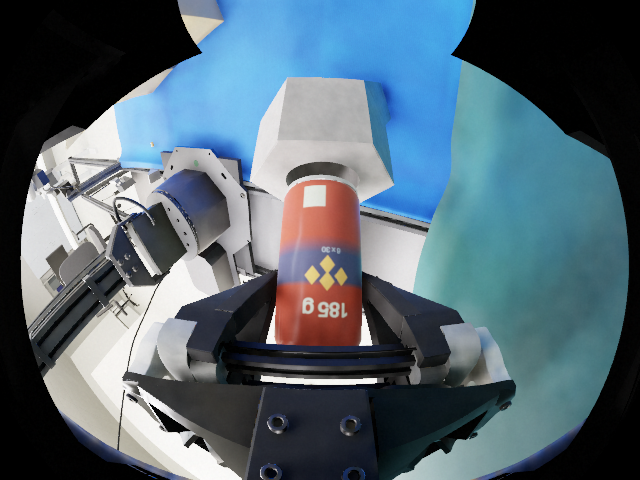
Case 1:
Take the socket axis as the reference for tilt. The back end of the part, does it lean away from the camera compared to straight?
No

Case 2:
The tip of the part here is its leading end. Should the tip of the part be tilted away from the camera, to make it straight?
No
